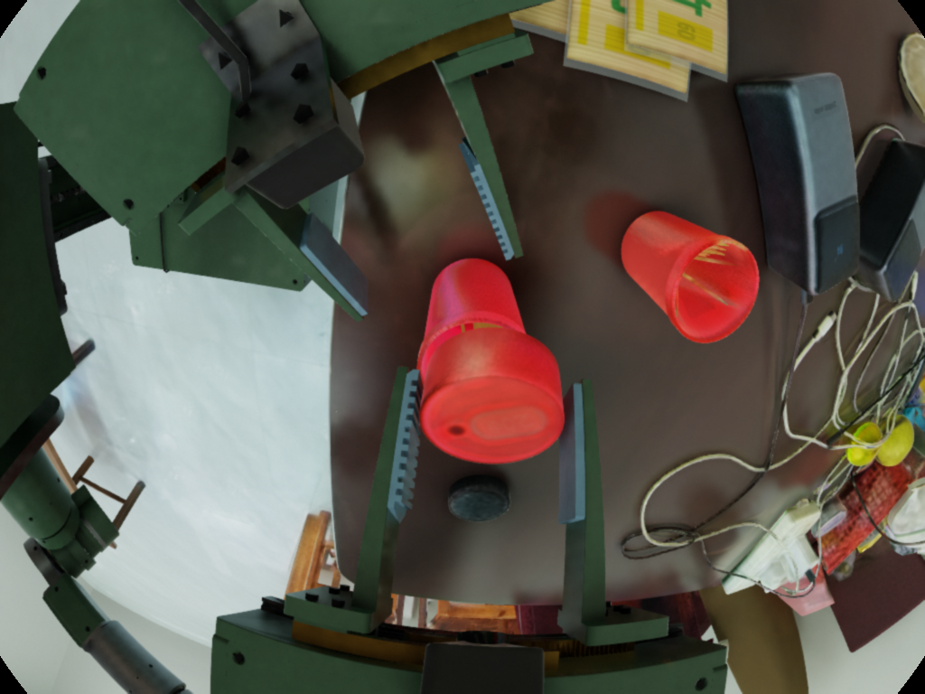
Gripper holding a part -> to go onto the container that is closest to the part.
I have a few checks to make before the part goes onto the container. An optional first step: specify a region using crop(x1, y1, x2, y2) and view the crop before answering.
crop(360, 260, 640, 540)
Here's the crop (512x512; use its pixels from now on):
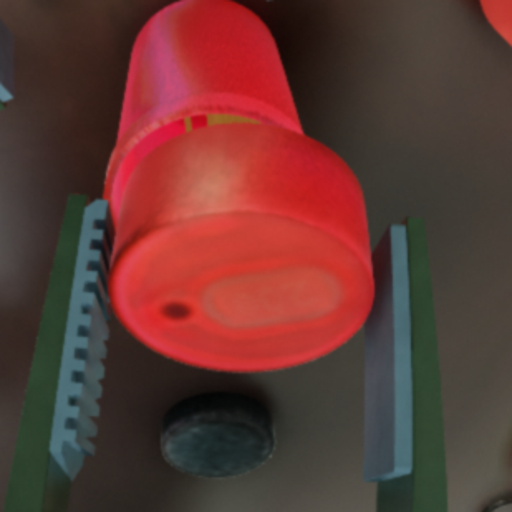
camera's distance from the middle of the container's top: 15.2 cm
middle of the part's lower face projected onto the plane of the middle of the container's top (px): (241, 204)
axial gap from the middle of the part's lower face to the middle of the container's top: 5 mm
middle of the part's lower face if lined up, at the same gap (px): (214, 220)
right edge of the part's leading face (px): (364, 215)
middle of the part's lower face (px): (242, 218)

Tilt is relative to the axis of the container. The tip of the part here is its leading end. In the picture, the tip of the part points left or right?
right

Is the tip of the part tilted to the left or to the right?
The tip is tilted to the right.

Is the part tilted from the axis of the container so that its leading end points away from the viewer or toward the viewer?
toward
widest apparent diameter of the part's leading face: 244 px
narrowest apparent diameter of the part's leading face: 170 px
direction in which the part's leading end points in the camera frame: [0.08, -0.66, 0.75]
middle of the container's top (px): (213, 205)
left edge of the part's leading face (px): (122, 220)
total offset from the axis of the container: 6 mm
